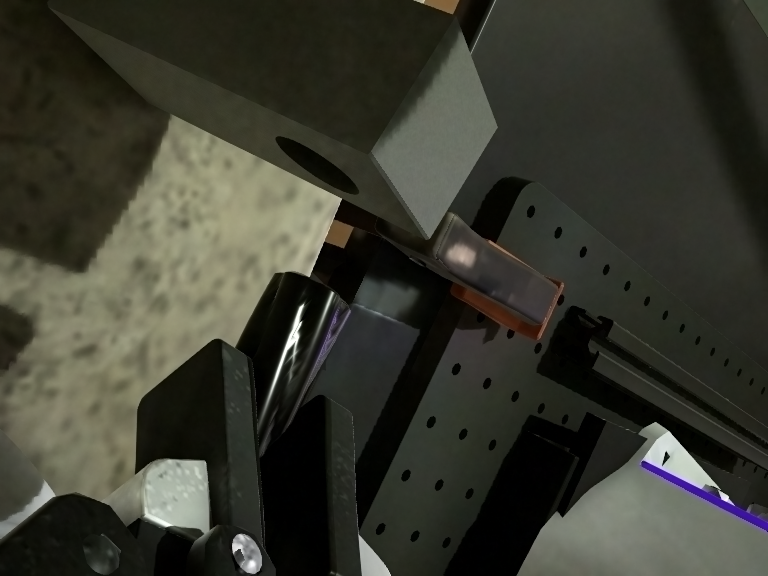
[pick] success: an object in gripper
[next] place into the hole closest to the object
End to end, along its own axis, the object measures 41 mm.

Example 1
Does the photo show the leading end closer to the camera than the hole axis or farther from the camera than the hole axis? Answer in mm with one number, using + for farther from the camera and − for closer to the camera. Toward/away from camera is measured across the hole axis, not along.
+2.0
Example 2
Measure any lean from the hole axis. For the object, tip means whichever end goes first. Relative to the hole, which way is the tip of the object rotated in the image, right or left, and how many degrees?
Left, 3 degrees
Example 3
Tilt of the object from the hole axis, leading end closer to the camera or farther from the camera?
farther
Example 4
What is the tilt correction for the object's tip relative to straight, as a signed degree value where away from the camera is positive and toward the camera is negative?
-10°
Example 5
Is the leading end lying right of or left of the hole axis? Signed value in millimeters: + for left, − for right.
-11.4
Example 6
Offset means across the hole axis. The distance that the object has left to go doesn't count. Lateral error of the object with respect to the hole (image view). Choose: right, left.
Right
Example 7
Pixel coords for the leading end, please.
[314, 289]
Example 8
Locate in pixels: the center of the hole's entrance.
[317, 166]
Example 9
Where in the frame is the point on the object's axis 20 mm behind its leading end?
[262, 386]
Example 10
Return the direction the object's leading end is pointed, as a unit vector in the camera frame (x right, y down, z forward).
[0.43, -0.85, 0.30]
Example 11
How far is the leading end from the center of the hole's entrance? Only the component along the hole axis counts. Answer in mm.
19.2 mm
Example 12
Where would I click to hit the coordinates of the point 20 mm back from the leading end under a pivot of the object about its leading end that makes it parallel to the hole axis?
[255, 383]
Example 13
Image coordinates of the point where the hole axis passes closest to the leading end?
[261, 254]
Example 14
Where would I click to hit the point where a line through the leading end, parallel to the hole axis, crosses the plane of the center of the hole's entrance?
[369, 201]
